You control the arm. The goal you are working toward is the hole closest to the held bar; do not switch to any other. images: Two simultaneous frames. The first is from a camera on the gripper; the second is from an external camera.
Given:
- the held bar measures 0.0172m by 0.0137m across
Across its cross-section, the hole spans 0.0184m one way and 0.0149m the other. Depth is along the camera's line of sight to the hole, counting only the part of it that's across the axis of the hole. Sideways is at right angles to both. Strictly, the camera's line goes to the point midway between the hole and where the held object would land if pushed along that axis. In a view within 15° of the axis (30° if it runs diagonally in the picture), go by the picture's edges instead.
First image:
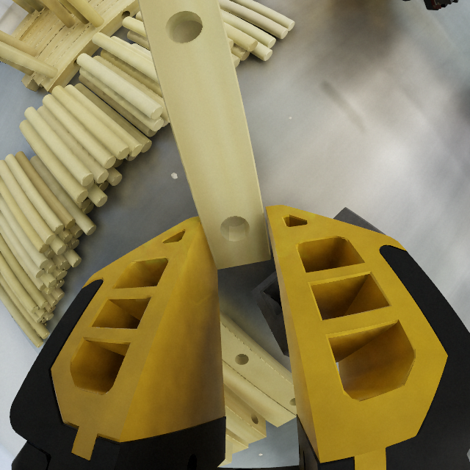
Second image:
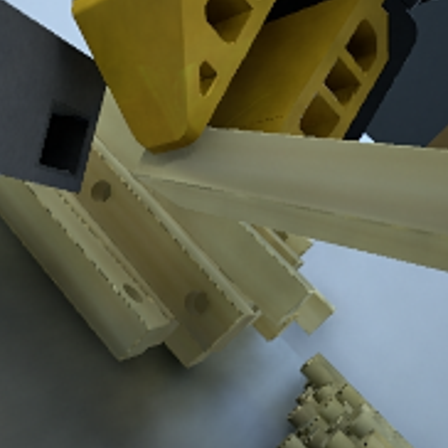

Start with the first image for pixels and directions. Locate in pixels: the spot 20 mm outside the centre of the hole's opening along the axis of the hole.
(259, 265)

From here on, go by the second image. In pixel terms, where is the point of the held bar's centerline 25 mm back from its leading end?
(246, 178)

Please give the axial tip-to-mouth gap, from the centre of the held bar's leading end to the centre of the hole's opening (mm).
29.0 mm

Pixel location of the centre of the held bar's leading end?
(168, 165)

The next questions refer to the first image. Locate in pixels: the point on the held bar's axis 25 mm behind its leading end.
(225, 181)

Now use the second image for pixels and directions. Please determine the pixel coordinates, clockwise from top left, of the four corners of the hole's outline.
(54, 103), (89, 120), (75, 174), (38, 163)

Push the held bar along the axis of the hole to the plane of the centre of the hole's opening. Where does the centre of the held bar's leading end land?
(65, 143)

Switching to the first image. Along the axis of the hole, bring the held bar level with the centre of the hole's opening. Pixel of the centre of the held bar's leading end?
(285, 288)

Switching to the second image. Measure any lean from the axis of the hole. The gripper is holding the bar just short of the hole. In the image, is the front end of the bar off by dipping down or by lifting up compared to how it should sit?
down

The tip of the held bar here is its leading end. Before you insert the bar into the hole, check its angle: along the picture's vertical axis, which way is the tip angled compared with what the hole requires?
Down

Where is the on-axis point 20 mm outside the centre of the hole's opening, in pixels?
(135, 155)

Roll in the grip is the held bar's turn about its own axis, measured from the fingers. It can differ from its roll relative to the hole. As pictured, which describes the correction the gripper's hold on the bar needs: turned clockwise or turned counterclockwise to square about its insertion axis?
It needs to be turned clockwise.

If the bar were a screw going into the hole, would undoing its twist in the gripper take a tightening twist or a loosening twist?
It would take a tightening twist of 3.7 degrees.

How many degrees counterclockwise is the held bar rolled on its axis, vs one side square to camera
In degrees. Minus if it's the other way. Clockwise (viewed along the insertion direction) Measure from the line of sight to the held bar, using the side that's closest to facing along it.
-20.9

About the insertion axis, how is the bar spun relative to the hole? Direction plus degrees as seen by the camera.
CW 15.0°

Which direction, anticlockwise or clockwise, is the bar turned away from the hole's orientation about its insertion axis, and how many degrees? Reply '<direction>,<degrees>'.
clockwise,15.0

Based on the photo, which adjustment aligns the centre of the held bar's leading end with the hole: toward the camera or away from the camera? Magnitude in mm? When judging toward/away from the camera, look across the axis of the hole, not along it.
Toward, 0.3 mm

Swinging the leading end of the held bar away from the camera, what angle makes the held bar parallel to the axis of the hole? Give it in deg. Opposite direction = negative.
-27.9

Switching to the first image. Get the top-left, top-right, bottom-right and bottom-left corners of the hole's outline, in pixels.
(262, 291), (295, 263), (313, 285), (276, 316)

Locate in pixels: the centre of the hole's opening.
(286, 288)

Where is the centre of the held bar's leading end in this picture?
(242, 252)

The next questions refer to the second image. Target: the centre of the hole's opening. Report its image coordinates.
(65, 140)

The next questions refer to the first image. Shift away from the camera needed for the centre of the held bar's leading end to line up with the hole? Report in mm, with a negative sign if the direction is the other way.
-0.6
